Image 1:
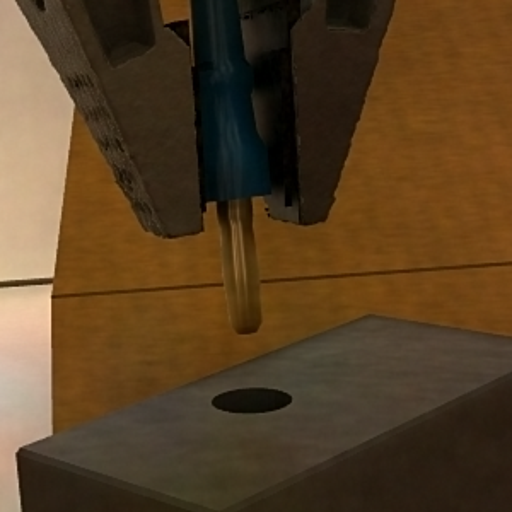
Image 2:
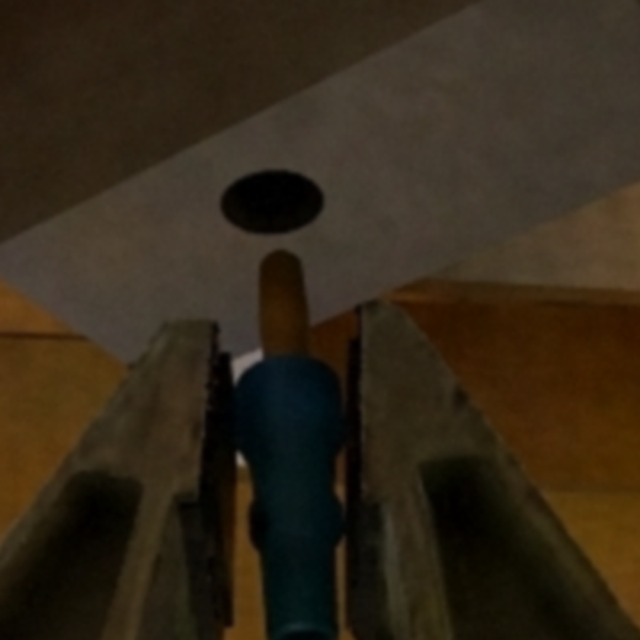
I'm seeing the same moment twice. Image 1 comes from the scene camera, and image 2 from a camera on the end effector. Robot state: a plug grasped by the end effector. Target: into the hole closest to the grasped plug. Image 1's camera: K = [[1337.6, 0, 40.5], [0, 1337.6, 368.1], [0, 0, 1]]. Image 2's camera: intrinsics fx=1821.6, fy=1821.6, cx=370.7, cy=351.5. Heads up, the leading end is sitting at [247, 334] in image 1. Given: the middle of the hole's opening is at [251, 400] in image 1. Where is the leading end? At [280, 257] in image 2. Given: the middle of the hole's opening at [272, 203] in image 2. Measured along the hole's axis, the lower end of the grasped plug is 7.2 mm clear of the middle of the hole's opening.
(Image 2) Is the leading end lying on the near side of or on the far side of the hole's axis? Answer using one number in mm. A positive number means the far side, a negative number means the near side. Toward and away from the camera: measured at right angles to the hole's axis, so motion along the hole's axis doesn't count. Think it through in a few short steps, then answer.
Image 2: leading end at [280, 257], hole at [272, 203]
Image 1: leading end at [247, 334], hole at [251, 400]
Let g be the gap along the axis, d the offset away from image 2's camera, and s the offset to the right in image 2
s ≈ 0.3 mm
In image 2 it looks 4.5 mm out along the axis: 0.79 g + 0.62 d = 4.5
In image 1 it looks 7.4 mm out along the axis: 0.95 g - 0.31 d + 0.09 s = 7.4
Solving: g = 7.2 mm, d = -1.9 mm
Answer: -1.9
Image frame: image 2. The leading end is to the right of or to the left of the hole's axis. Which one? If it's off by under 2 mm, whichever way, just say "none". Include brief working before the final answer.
Leading end at [280, 257], hole at [272, 203]
Gap along the axis ≈ 7.2 mm
Pushed straight in, it lands at [275, 190]
Its miss has a component of 3.9 px right
Scale that way ≈ 11.6 px/mm
Offset = 3.9 / 11.6 = 0.3 mm
Answer: none
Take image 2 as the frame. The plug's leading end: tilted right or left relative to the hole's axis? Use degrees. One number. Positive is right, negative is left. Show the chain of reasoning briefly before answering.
Leading end at [280, 257]
30 mm back along its center line: [297, 541]
If it were straight, that would be at [302, 579]
The difference has a component of 3.1 px left
At about 13.61 px/mm, that's 3.1 / 13.61 = 0.2 mm
Its tail end leans asin(0.2 / 30) = 0° that way
Answer: 0
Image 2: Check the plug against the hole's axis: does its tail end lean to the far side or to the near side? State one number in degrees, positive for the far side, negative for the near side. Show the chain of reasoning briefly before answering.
Leading end at [280, 257]
30 mm back along its center line: [297, 541]
If it were straight, that would be at [302, 579]
The difference has a component of 32.4 px to the near side
At about 6.21 px/mm, that's 32.4 / 6.21 = 5.2 mm
Its tail end leans asin(5.2 / 30) = 10° that way, so its leading end points to the far side
Answer: -10
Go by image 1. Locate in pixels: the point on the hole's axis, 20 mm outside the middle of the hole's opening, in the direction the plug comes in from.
[244, 225]
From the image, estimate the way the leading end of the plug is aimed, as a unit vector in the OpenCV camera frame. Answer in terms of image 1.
[0.12, 0.99, 0.12]
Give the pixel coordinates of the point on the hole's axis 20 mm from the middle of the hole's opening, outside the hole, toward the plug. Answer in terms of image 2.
[285, 398]
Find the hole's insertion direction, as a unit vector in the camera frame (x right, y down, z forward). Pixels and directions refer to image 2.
[-0.08, -0.83, 0.55]
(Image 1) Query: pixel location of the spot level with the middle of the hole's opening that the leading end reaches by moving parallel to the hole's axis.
[249, 395]
